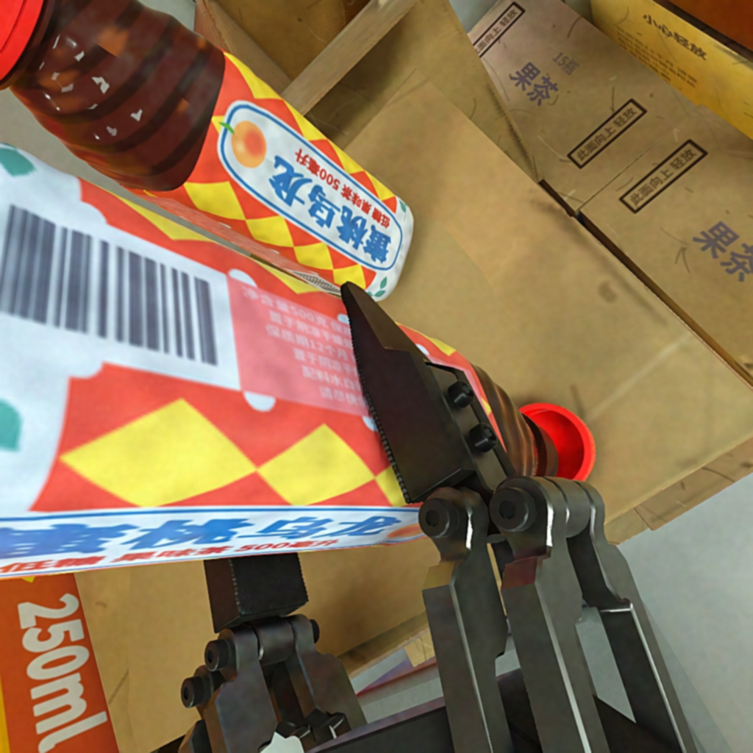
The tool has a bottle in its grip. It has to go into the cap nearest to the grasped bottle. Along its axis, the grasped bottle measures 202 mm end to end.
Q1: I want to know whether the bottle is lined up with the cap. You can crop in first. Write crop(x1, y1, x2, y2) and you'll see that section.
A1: crop(250, 240, 690, 680)
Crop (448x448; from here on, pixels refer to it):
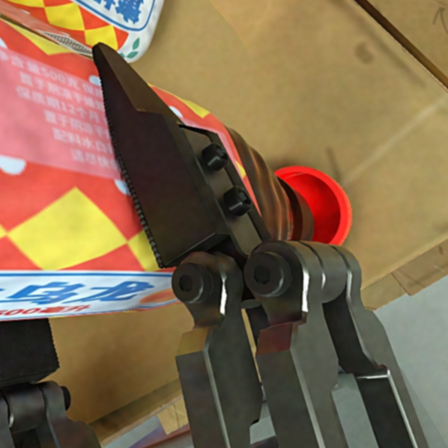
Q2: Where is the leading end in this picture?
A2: (273, 225)
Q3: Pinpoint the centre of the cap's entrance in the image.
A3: (296, 213)
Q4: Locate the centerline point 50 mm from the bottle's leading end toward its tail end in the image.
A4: (199, 213)
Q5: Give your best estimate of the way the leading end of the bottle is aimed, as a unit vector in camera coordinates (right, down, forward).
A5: [0.69, 0.20, 0.70]
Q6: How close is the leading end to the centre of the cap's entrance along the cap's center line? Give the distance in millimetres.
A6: Hard to tell from nearly end-on: probably 10 to 34 mm. A look from the side would settle it.
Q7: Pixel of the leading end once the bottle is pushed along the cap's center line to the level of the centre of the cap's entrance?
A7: (282, 225)
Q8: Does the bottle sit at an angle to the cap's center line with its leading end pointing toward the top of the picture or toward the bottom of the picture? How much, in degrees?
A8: Down, 4 degrees
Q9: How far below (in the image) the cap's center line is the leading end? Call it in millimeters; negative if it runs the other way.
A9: 5.1
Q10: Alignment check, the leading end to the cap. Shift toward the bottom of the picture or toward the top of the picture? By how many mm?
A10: Up, 5.1 mm
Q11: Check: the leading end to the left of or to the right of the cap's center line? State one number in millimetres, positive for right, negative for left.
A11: -6.2
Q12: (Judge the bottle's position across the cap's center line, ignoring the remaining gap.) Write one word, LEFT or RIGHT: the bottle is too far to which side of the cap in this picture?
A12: LEFT
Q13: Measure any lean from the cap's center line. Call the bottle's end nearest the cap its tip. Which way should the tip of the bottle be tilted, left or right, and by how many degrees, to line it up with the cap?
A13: Left, 12 degrees
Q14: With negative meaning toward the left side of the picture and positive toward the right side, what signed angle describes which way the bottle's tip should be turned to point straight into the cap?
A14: -12°
